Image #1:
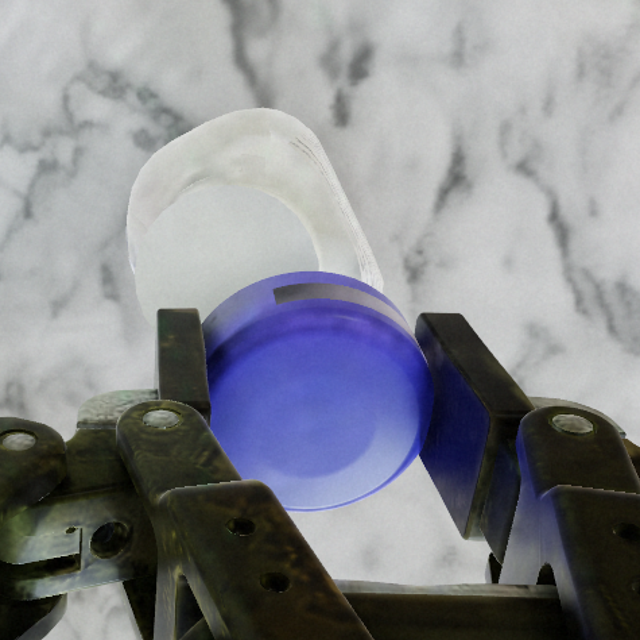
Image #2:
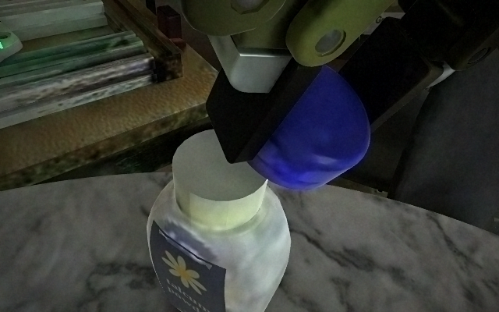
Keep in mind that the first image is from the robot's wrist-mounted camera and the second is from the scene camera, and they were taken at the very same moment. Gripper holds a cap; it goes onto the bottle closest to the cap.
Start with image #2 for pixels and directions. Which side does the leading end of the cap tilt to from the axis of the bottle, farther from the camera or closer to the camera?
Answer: Farther

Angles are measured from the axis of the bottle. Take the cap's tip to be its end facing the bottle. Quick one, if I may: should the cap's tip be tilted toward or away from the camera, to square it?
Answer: Toward

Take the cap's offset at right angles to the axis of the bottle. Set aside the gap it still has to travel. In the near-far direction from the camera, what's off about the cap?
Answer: It's too near the camera.

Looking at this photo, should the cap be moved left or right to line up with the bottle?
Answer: It should be moved left.

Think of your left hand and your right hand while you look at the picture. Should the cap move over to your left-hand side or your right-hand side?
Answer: It should move over to the left-hand side.

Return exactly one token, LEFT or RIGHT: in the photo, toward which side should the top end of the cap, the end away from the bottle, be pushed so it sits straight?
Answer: LEFT
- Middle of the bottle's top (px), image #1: [225, 278]
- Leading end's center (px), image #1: [297, 370]
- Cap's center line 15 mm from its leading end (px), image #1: [310, 417]
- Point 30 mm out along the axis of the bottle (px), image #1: [203, 295]
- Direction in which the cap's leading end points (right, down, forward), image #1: [0.05, -0.53, 0.85]
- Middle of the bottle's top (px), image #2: [222, 161]
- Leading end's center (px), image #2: [287, 134]
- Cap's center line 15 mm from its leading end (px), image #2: [313, 106]
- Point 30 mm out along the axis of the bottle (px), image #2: [225, 94]
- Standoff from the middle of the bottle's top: 19.9 mm
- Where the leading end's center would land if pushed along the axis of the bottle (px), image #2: [277, 174]
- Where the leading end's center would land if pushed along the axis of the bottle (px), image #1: [302, 351]

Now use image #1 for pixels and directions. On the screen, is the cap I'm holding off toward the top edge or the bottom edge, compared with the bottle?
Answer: bottom

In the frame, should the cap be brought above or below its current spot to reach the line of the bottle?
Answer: Above
